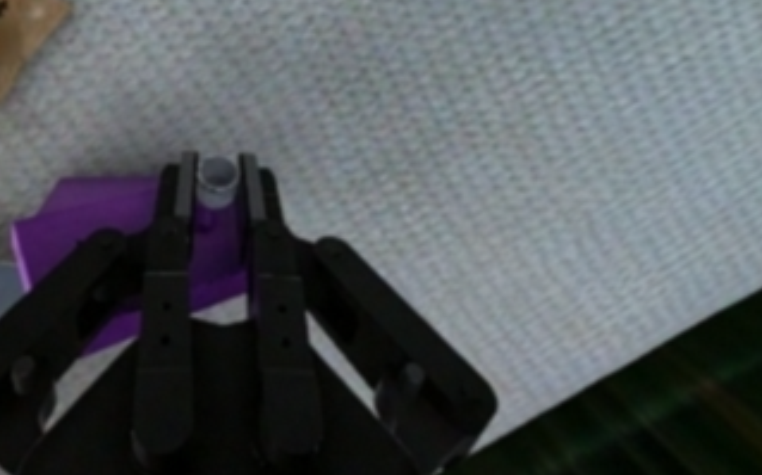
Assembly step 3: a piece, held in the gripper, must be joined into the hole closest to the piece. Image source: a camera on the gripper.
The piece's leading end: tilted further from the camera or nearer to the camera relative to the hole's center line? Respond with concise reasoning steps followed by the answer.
Leading end at (215, 192)
10 mm back along its center line: (217, 179)
If it were straight, that would be at (219, 171)
The difference has a component of 6.0 px nearer to the camera
At about 1.53 px/mm, that's 6.0 / 1.53 = 3.9 mm
Its back end leans asin(3.9 / 10) = 23° that way, so its leading end points further from the camera
=> Further
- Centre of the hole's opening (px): (199, 219)
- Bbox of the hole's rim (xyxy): [178, 206, 218, 233]
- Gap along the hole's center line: 16.7 mm
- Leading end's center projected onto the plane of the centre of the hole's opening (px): (210, 224)
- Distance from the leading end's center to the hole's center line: 5.5 mm
